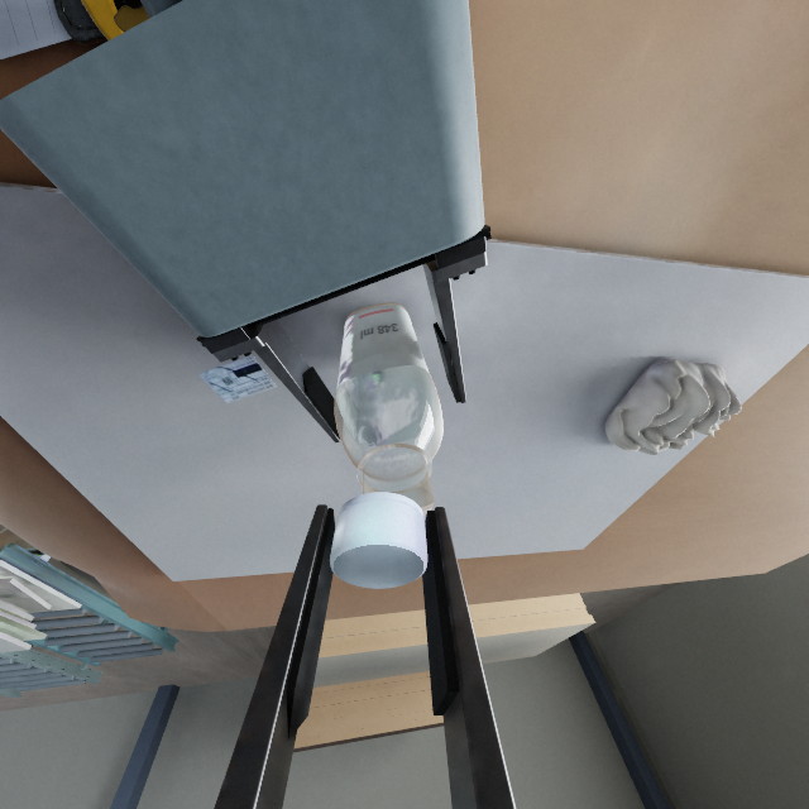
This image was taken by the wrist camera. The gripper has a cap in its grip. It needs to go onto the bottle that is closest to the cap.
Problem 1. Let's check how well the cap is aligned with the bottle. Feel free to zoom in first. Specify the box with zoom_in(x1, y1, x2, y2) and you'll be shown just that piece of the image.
zoom_in(280, 390, 460, 570)
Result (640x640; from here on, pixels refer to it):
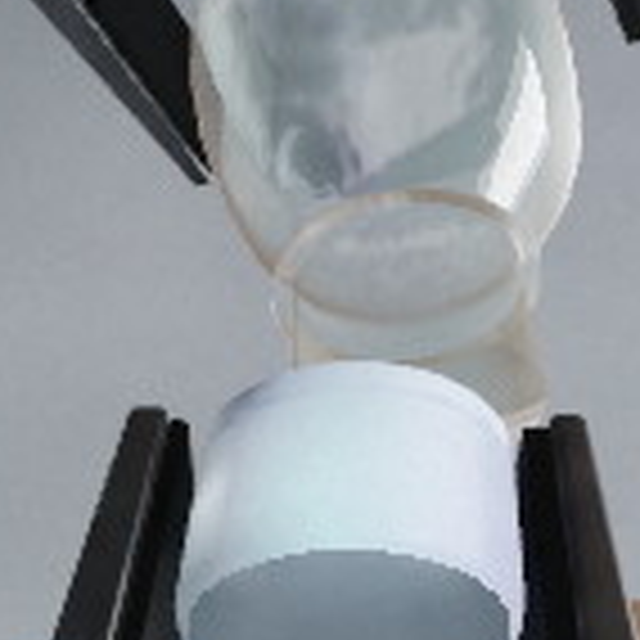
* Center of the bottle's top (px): (422, 413)
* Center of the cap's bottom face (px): (359, 458)
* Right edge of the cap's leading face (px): (511, 453)
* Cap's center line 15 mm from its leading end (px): (353, 582)
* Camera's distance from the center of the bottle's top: 13.5 cm
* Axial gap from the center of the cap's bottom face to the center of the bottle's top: 5.7 mm
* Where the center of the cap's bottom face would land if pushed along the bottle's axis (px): (357, 416)
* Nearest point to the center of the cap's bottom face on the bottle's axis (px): (427, 454)
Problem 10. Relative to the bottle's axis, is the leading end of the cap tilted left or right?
Right
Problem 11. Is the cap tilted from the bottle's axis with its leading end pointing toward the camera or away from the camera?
Away
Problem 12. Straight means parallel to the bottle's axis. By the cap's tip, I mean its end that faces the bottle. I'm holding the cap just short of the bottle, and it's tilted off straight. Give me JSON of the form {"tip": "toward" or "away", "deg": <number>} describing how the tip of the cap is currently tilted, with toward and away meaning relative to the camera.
{"tip": "away", "deg": 4}
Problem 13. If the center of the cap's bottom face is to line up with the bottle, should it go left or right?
Right
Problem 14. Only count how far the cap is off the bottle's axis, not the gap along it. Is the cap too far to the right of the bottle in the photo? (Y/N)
N
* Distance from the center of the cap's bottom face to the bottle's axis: 8.4 mm
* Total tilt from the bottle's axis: 7 degrees
